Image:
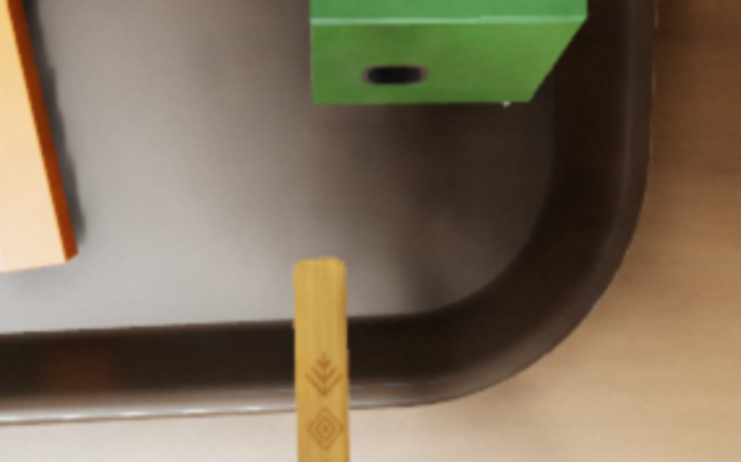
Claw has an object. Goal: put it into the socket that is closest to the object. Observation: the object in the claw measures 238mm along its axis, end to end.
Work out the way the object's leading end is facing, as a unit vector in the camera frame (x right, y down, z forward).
[-0.02, -1.00, 0.00]

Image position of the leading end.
(319, 260)

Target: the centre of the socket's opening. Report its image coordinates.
(394, 75)

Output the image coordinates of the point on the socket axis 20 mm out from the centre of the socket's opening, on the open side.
(396, 216)

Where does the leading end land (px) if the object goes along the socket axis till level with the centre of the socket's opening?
(316, 51)

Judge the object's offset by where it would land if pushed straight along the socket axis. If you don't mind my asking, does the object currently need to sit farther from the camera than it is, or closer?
farther

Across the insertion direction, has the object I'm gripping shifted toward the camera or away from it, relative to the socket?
It has shifted toward the camera.

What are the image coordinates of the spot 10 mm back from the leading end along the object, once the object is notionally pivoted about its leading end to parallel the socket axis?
(320, 335)

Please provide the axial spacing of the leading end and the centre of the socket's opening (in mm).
27.4
